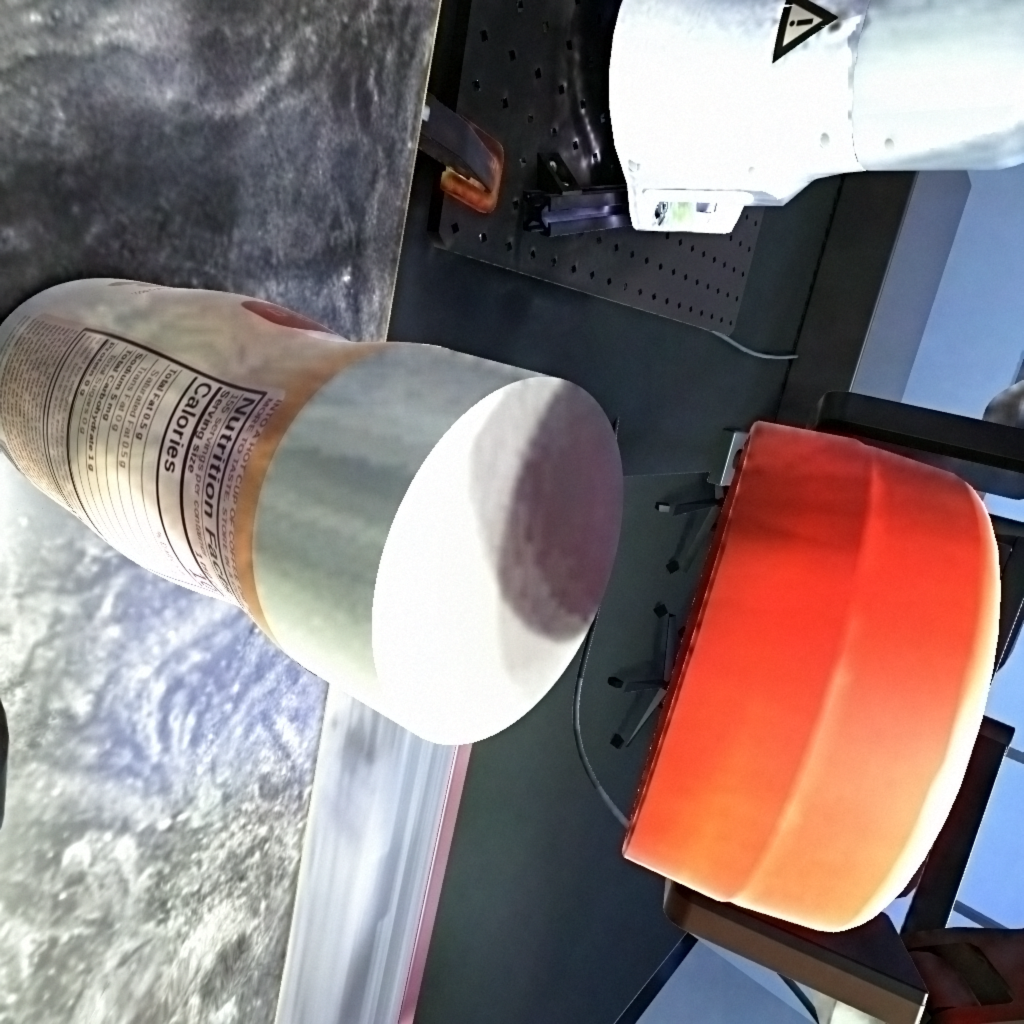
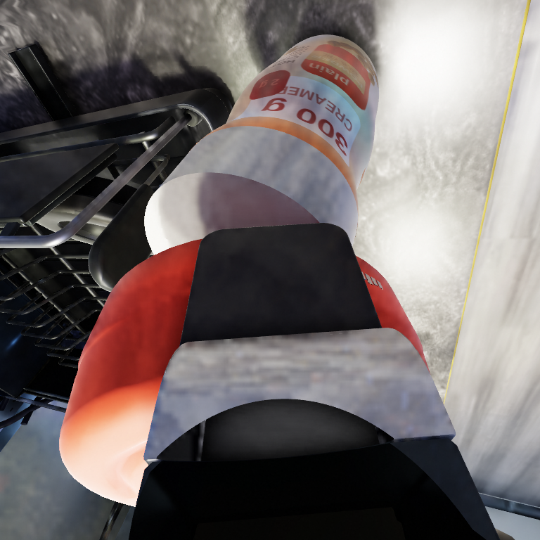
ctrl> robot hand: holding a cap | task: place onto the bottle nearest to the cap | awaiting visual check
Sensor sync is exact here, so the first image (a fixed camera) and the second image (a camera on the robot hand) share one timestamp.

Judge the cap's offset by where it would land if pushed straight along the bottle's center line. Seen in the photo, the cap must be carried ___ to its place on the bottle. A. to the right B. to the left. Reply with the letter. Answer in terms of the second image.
B
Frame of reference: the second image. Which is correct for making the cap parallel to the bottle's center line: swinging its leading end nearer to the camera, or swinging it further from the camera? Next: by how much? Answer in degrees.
11° nearer
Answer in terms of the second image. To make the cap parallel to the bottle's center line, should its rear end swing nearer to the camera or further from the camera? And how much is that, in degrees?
11° further
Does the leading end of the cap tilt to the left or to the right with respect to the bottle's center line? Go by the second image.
left
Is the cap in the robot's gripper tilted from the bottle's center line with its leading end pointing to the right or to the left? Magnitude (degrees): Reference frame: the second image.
18° left
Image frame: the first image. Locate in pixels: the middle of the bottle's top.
[525, 567]
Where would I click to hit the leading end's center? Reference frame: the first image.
[685, 632]
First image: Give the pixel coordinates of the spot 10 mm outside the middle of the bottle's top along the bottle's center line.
[571, 587]
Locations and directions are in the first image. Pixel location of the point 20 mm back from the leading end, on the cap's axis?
[808, 673]
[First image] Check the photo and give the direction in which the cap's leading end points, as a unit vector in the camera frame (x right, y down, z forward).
[-0.92, -0.28, 0.26]
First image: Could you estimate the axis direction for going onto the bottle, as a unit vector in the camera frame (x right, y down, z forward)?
[-0.76, -0.29, 0.58]
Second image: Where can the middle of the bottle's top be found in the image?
[239, 264]
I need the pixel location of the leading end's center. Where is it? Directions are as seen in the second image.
[255, 341]
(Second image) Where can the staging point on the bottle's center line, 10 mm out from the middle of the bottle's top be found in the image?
[227, 286]
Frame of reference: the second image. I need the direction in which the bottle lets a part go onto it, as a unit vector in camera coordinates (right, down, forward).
[0.29, -0.70, 0.66]
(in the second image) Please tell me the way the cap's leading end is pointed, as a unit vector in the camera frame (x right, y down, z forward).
[-0.06, -0.67, 0.74]
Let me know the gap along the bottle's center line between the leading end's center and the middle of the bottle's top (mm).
25.6
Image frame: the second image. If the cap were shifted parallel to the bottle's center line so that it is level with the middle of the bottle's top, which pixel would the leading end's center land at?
[280, 274]
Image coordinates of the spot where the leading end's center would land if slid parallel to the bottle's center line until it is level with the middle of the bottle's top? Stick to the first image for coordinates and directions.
[564, 579]
